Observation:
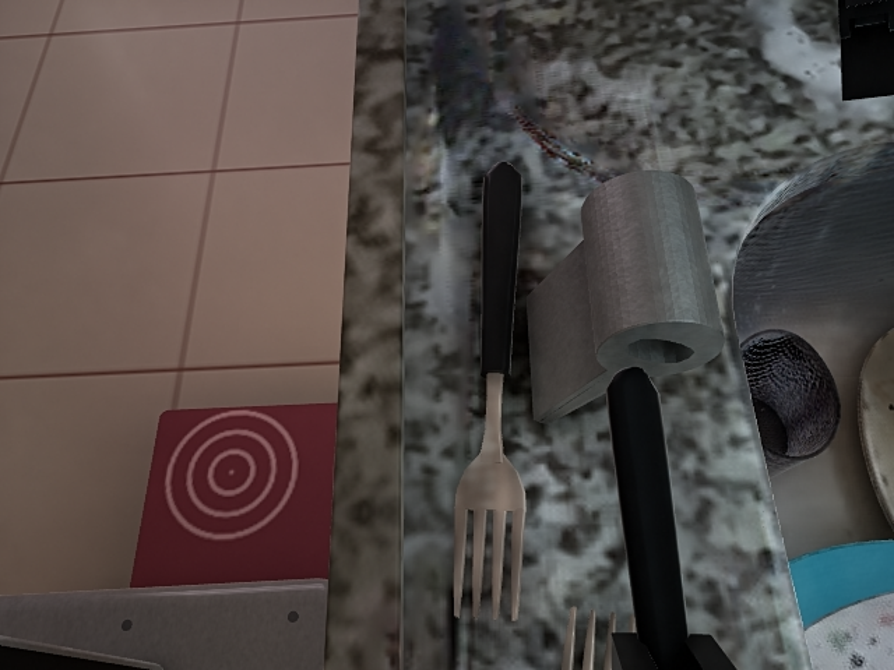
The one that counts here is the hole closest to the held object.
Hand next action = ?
Move the held object 9 mm to the right and 3 mm further from the camera. Then slide it straight in.
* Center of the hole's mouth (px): (659, 351)
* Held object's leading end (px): (630, 372)
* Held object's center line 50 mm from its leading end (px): (652, 550)
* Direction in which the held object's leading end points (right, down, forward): [0.00, -0.88, 0.47]
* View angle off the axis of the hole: 64°
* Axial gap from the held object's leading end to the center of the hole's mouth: 7 mm
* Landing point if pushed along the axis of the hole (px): (627, 351)
